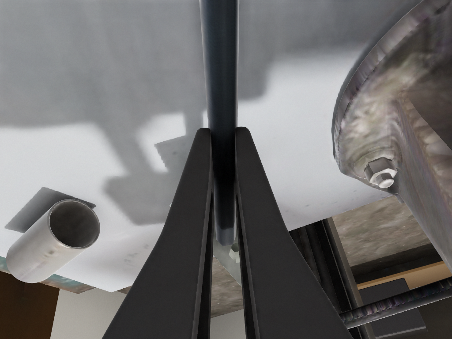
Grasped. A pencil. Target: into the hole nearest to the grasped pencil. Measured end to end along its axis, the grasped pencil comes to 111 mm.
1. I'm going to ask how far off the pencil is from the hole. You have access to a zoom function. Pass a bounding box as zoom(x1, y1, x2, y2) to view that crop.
zoom(150, 190, 290, 330)
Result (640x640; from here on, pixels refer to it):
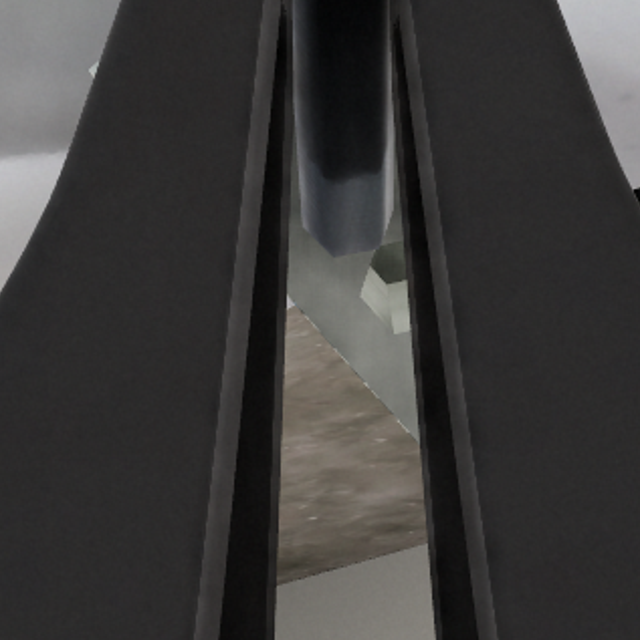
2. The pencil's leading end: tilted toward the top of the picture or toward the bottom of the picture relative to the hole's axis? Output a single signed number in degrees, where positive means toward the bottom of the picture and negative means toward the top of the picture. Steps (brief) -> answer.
Leading end at (348, 219)
20 mm back along its center line: (344, 76)
If it were straight, that would be at (347, 250)
The difference has a component of 170.7 px toward the top of the picture
At about 14.28 px/mm, that's 170.7 / 14.28 = 12.0 mm
Its tail end leans asin(12.0 / 20) = 37° that way, so its leading end points toward the bottom of the picture
Final answer: 37
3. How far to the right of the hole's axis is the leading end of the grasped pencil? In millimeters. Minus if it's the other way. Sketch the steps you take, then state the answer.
Leading end at (348, 219), hole at (410, 284)
Gap along the axis ≈ 6.1 mm
Pushed straight in, it lands at (348, 211)
Its miss has a component of 61.6 px to the left
Scale that way ≈ 11.67 px/mm
Offset = 61.6 / 11.67 = 5.3 mm
Final answer: -5.3
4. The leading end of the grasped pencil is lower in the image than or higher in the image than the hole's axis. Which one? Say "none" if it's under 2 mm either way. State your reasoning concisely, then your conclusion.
Leading end at (348, 219), hole at (410, 284)
Gap along the axis ≈ 6.1 mm
Pushed straight in, it lands at (348, 211)
Its miss has a component of 72.9 px toward the top of the picture
Scale that way ≈ 11.83 px/mm
Offset = 72.9 / 11.83 = 6.2 mm
Final answer: higher
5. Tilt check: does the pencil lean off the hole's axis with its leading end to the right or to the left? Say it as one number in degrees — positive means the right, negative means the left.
1
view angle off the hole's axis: 9°
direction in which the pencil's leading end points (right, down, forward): [0.02, 0.67, 0.74]
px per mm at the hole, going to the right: 11.7
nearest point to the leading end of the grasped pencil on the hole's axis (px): (413, 296)
